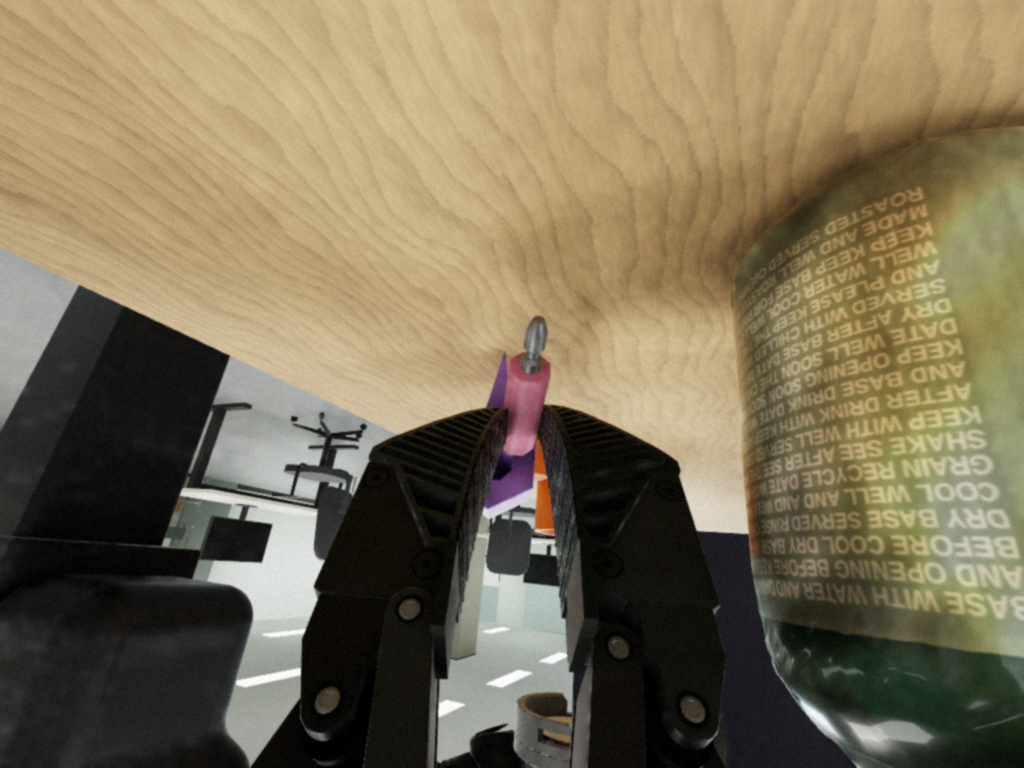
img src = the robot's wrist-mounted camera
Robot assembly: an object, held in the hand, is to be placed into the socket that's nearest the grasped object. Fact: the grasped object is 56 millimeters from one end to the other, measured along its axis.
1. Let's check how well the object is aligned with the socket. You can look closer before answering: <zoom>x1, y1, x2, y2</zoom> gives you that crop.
<zoom>440, 350, 610, 520</zoom>
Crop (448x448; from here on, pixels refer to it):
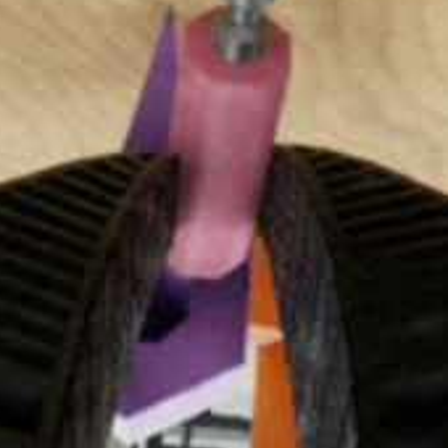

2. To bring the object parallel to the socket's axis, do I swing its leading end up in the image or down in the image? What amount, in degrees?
Up, 19.5 degrees

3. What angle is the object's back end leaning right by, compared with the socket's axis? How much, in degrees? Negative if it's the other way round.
+3.7

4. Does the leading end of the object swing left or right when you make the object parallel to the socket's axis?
Right

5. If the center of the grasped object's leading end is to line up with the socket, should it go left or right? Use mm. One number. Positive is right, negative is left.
-8.1
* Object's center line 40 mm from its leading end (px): (240, 31)
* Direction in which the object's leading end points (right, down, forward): [-0.10, 0.66, 0.75]
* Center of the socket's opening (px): (140, 288)
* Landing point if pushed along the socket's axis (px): (200, 245)
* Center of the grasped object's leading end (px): (201, 240)

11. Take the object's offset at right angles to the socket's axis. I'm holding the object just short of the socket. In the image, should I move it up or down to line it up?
down
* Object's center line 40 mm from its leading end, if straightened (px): (218, 141)
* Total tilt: 19.9 degrees
